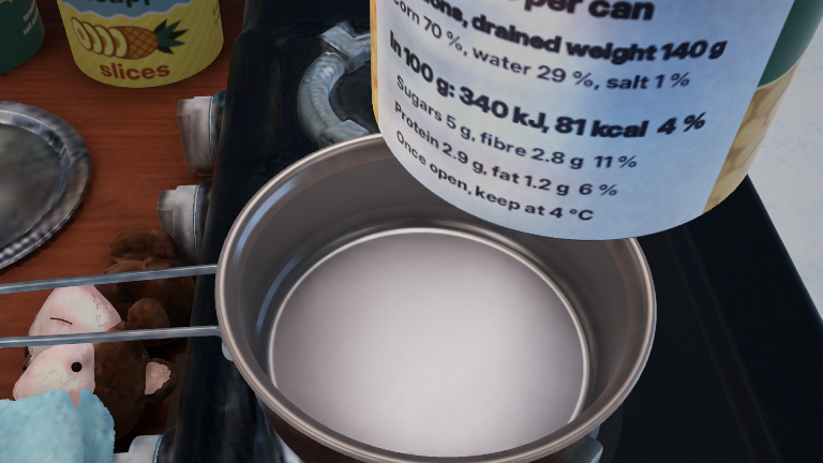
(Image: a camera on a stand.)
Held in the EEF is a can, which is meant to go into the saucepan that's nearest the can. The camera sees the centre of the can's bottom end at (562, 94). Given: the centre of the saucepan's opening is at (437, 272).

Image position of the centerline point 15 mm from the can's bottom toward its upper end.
(577, 23)
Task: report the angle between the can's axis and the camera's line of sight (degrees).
49 degrees
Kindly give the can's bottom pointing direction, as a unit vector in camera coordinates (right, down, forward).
[-0.01, 0.63, 0.78]
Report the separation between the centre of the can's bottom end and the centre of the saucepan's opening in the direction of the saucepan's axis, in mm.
53.6 mm
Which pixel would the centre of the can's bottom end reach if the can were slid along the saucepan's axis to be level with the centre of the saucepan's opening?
(520, 292)
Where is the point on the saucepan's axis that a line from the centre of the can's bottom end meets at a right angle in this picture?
(457, 73)
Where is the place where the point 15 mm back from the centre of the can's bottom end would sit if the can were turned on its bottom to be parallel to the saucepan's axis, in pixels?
(579, 19)
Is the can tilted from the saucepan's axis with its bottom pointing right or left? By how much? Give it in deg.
right, 1 degree
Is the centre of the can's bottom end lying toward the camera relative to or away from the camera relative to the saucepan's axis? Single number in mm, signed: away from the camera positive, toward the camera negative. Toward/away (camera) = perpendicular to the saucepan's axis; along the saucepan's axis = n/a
-1.8
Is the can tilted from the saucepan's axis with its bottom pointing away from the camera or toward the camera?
away
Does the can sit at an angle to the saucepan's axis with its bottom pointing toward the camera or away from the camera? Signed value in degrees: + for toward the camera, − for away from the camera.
-5
